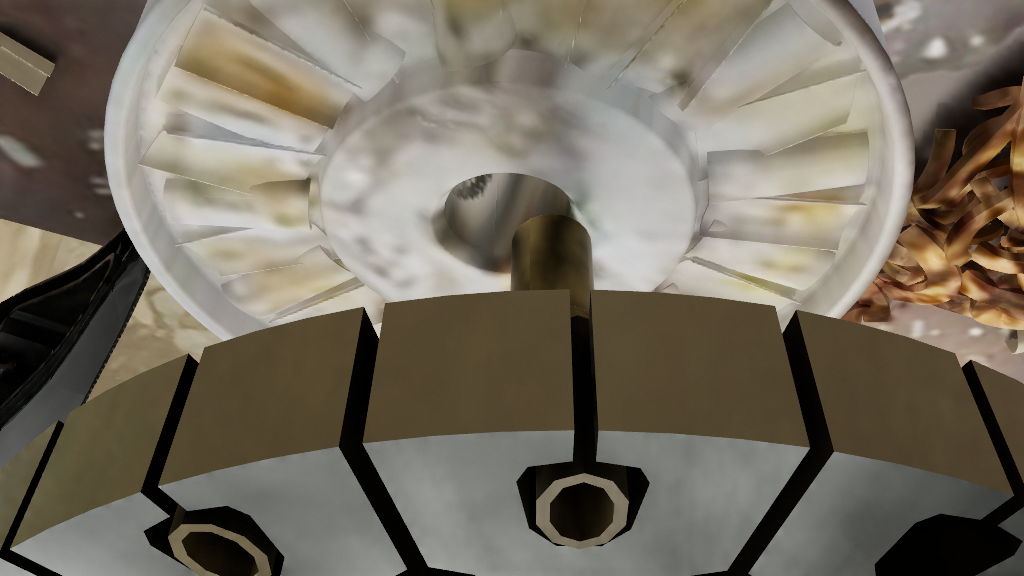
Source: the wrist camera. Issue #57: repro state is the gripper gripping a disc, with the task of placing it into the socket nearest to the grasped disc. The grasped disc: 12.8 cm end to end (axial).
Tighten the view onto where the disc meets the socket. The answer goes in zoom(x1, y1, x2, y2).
zoom(380, 110, 810, 540)
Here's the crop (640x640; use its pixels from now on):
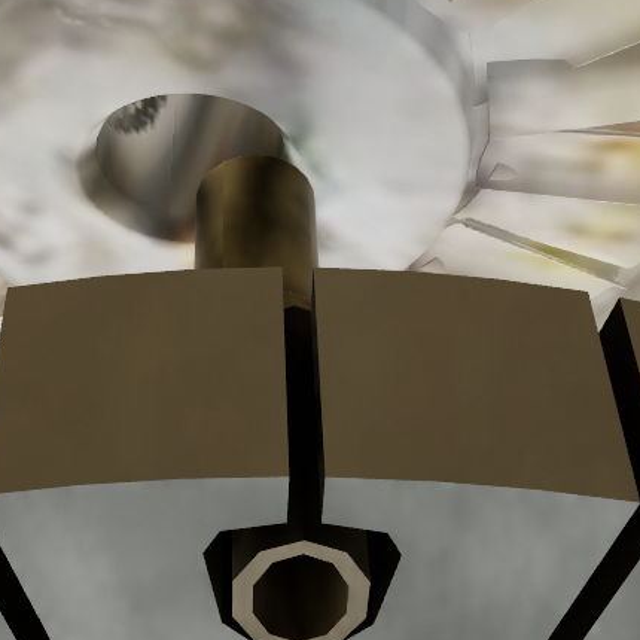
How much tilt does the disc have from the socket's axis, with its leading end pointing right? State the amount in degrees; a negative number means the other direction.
-1
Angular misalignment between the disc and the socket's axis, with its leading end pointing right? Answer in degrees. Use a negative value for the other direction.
-1
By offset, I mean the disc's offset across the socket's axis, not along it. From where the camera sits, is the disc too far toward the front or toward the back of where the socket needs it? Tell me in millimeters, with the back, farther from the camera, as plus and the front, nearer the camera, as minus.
-3.2 mm
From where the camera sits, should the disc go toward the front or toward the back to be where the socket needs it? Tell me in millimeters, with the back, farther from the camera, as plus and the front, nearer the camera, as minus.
+3.2 mm
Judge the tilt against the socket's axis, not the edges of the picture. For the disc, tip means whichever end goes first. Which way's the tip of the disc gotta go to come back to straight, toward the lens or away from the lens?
Toward
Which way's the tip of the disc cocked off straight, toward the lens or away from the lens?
Away
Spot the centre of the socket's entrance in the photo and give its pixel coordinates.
(189,173)
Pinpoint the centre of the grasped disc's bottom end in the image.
(255,199)
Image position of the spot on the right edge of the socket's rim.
(299,175)
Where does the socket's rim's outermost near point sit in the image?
(189,96)
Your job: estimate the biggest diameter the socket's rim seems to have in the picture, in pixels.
218
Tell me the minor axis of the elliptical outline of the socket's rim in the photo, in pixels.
144
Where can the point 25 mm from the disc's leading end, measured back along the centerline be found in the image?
(257,363)
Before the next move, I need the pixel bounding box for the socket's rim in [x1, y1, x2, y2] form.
[81, 96, 299, 241]
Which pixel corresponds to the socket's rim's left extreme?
(80,170)
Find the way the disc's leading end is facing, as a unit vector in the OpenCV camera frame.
[0.02, -0.68, 0.73]
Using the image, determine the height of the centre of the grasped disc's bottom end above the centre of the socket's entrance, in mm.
6.5
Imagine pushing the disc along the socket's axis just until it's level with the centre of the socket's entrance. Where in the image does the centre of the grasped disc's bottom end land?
(255,155)
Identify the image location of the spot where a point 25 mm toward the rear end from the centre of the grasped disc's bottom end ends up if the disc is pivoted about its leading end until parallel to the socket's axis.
(254,388)
